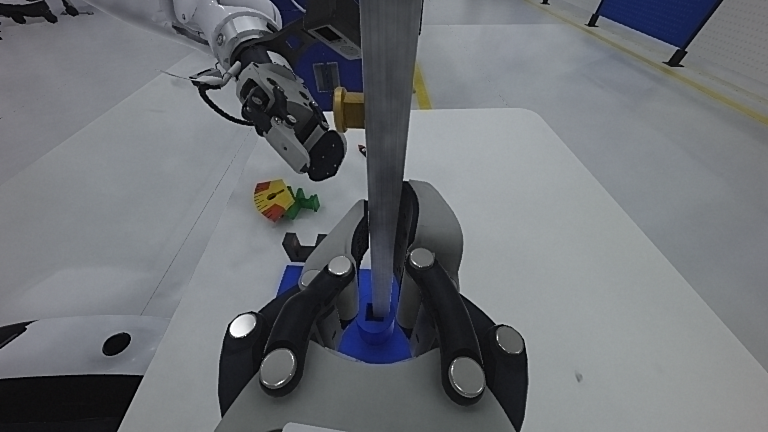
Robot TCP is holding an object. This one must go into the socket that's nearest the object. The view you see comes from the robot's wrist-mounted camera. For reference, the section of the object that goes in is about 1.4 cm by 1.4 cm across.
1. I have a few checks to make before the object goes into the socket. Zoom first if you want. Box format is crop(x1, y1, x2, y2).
crop(330, 260, 430, 360)
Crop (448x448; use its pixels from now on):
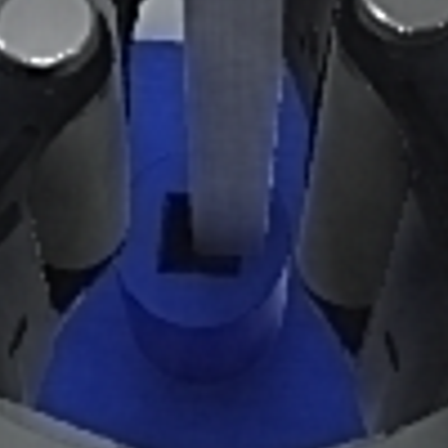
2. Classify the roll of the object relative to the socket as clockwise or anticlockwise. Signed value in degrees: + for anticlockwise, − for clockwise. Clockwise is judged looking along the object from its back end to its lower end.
1
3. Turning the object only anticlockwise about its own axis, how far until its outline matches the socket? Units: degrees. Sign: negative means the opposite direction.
-1
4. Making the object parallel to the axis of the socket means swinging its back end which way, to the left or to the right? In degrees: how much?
left, 1°
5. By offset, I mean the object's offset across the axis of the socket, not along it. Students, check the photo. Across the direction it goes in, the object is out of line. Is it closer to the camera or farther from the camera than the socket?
Farther
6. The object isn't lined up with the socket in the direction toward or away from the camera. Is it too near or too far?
Too far
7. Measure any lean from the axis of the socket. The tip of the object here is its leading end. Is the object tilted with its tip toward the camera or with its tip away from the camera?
It's tilted 2° with its tip away from the camera.
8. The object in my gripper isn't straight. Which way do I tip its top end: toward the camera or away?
Away from the camera.
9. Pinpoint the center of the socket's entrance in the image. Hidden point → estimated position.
(201, 233)
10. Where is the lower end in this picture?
(229, 219)
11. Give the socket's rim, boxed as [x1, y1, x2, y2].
[159, 194, 240, 274]
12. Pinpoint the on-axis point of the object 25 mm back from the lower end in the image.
(231, 173)
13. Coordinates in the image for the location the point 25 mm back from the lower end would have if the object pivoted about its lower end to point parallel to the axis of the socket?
(229, 169)
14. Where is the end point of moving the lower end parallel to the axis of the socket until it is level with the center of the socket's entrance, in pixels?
(229, 221)
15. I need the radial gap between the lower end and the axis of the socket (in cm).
0.62 cm
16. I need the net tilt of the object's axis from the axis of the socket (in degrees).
2°
